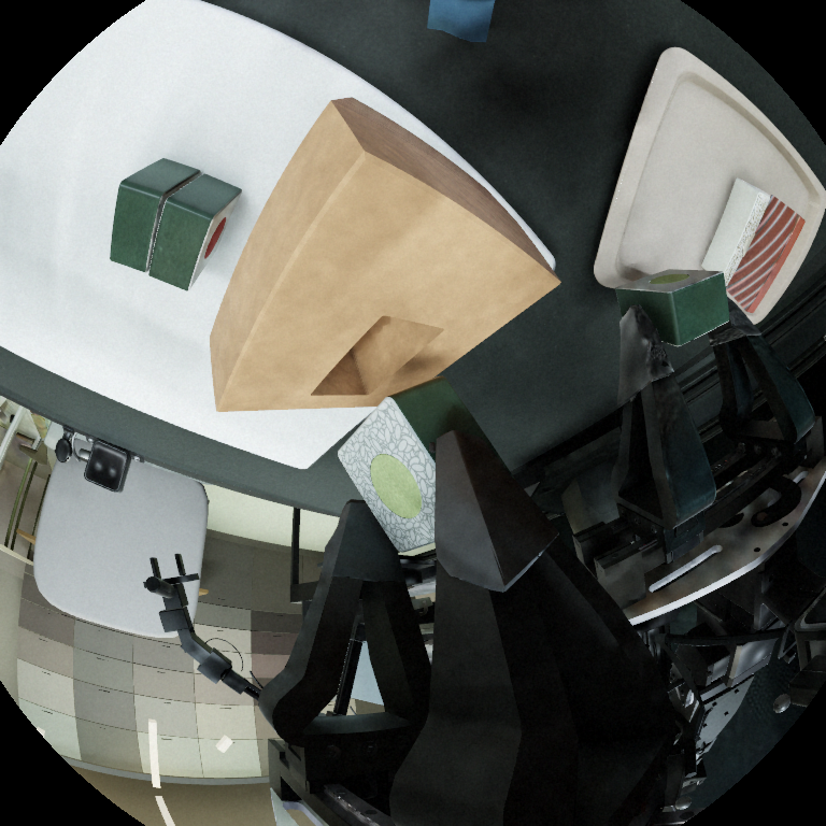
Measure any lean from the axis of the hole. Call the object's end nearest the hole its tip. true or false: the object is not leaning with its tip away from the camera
true

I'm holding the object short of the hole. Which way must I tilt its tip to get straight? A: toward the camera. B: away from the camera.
B

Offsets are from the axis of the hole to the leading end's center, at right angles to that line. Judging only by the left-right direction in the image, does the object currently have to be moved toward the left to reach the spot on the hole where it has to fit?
No

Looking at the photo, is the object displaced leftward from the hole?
Yes

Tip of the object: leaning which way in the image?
Left

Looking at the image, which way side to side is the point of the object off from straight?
Left

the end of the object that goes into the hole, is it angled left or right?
left
